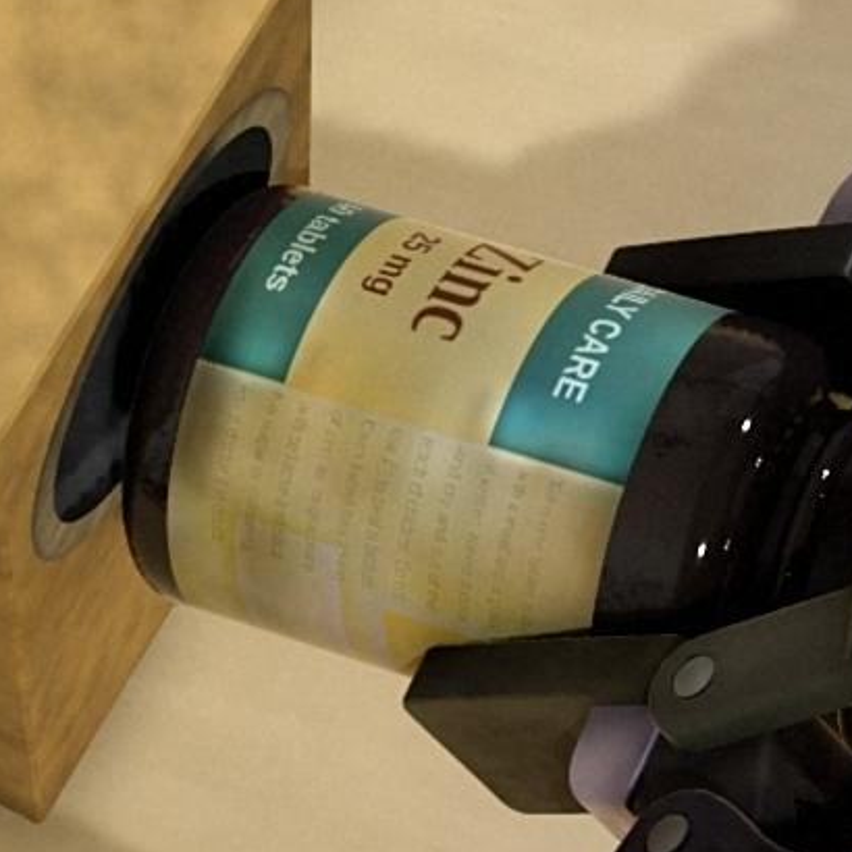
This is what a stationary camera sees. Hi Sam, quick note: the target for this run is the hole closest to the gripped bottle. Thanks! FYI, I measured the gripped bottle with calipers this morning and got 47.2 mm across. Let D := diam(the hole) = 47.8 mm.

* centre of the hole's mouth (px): [164, 325]
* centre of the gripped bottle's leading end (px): [209, 385]
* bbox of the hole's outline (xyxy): [53, 125, 272, 521]
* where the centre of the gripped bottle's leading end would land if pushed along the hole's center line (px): [161, 360]
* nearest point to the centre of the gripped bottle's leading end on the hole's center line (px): [213, 350]

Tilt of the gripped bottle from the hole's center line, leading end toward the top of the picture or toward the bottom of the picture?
down

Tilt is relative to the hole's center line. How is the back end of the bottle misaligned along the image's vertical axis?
Tilted up

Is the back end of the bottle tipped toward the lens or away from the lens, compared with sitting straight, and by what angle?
Toward the lens, 10°

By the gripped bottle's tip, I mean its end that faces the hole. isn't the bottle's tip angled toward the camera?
no

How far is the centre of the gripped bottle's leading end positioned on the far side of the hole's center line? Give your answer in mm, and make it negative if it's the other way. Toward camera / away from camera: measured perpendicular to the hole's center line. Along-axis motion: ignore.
6.4

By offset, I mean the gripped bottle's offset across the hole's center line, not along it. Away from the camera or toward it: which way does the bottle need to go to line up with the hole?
toward
